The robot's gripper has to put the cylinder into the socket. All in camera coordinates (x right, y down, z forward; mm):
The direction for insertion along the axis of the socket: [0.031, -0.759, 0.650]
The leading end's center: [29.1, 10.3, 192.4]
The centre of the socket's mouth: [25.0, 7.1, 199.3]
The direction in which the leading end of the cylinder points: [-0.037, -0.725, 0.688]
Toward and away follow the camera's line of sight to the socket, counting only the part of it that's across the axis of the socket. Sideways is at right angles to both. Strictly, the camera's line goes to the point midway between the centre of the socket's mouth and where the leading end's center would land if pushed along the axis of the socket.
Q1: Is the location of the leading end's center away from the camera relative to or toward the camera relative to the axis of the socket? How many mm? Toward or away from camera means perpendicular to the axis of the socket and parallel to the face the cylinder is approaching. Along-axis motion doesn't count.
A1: Toward, 2.4 mm
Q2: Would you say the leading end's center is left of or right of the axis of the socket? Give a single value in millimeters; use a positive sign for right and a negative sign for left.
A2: 4.6
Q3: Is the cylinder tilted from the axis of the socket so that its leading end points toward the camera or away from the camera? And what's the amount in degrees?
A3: Away, 2 degrees
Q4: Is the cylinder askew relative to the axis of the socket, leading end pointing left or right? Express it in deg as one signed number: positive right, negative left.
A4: -4
